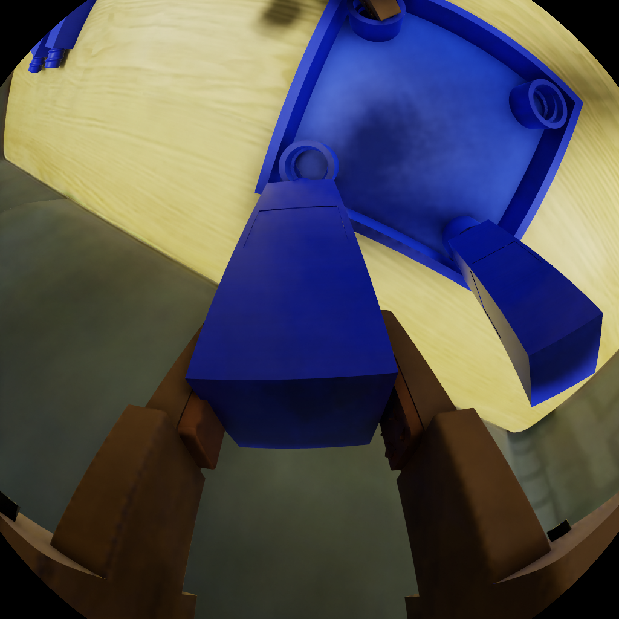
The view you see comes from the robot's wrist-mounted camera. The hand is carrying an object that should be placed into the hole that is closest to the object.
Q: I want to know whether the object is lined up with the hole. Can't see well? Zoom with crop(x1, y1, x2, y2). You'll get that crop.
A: crop(210, 80, 370, 240)
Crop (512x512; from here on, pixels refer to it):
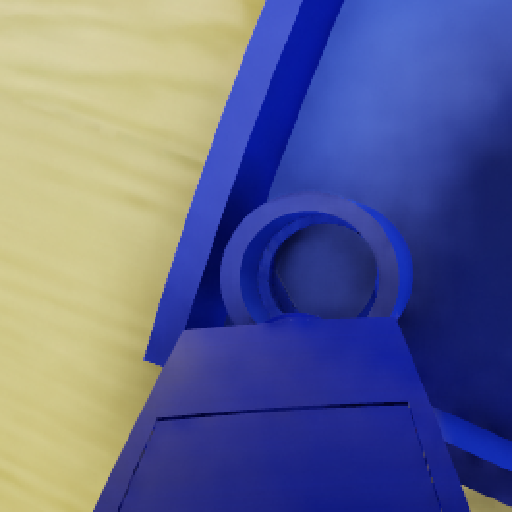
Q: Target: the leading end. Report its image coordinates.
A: (296,367)
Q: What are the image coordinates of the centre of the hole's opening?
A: (307,278)
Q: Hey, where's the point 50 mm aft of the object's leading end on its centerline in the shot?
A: (292,488)
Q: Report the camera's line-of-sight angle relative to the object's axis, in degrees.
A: 17°
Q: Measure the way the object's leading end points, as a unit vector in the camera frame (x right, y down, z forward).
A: [-0.01, -0.67, 0.74]
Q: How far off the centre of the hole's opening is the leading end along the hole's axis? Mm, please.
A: Unclear from nearly end-on: about 0 to 8 mm. A look from the side would help.
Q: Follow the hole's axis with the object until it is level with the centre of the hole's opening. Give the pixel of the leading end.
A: (303,363)
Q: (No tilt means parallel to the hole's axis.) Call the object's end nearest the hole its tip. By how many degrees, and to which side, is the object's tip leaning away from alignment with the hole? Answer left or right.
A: 12 degrees, left
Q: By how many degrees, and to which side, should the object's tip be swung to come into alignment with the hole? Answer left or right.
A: 12 degrees, right
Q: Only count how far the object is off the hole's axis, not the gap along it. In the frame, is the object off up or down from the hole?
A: down
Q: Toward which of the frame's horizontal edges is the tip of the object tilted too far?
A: Toward the top edge
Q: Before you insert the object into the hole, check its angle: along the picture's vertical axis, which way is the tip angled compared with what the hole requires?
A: Up
